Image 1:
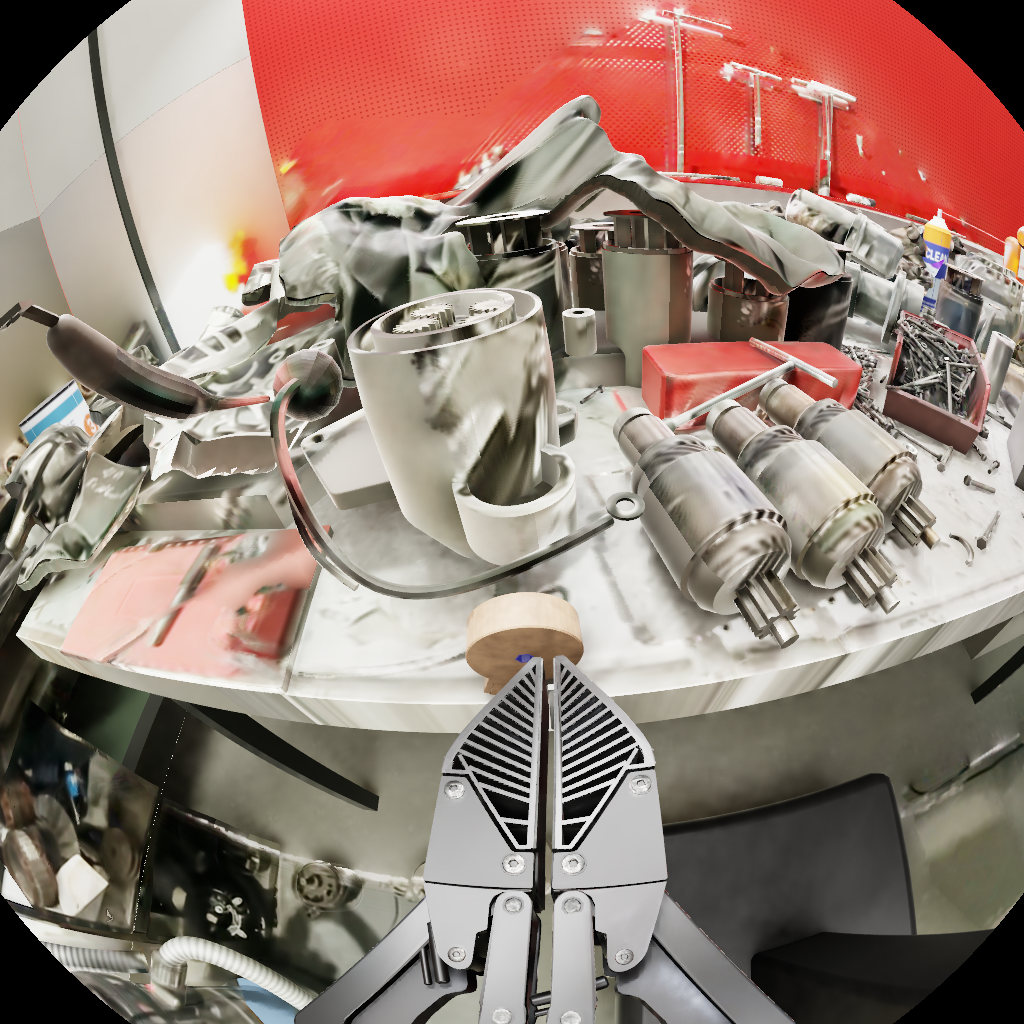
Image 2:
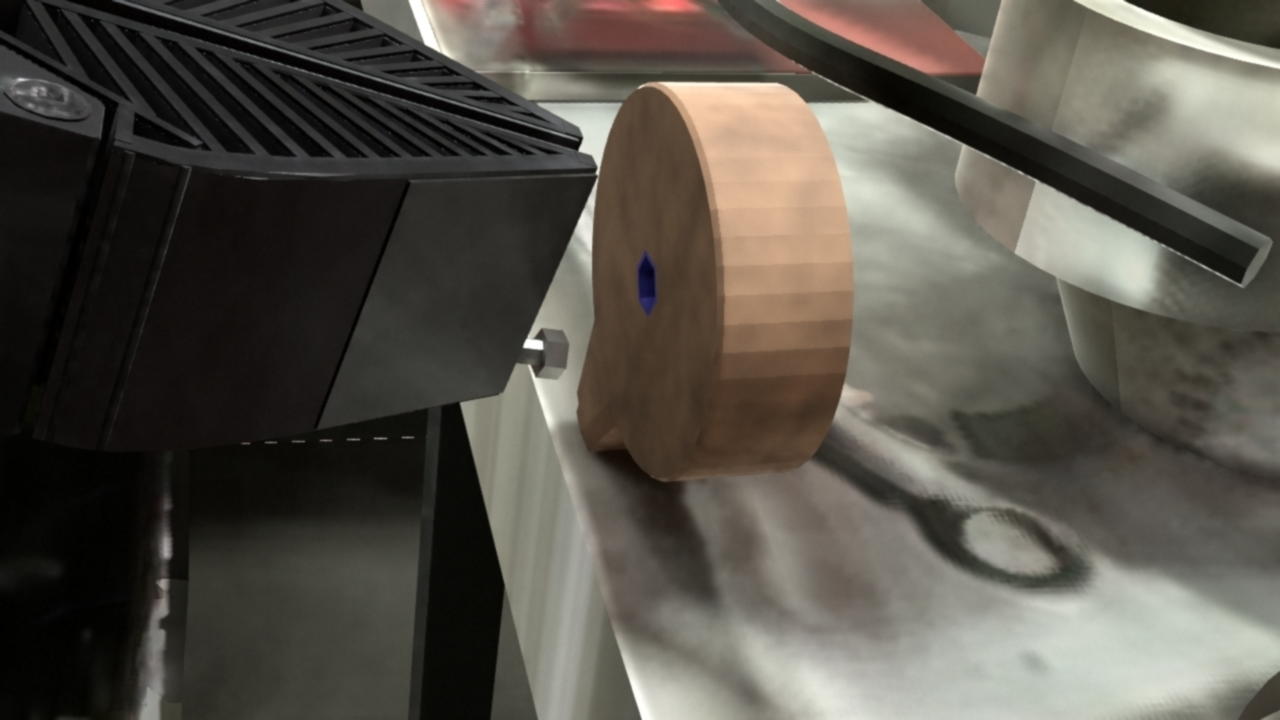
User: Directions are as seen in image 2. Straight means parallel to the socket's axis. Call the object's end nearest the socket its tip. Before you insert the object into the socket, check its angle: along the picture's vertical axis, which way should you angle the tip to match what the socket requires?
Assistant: Up
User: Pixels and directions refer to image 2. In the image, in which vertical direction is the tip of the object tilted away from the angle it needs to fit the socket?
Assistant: Down
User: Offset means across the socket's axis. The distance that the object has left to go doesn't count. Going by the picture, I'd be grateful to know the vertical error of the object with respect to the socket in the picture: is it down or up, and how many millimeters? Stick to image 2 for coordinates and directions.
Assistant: Down, 7 mm
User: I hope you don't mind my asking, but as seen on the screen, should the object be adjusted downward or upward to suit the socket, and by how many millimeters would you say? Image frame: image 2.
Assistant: Upward, 7 mm
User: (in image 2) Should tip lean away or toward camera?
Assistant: toward
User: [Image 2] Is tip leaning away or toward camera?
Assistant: away
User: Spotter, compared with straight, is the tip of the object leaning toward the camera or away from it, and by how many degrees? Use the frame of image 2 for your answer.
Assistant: Away from the camera, 5.7°
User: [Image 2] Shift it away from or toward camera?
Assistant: Away
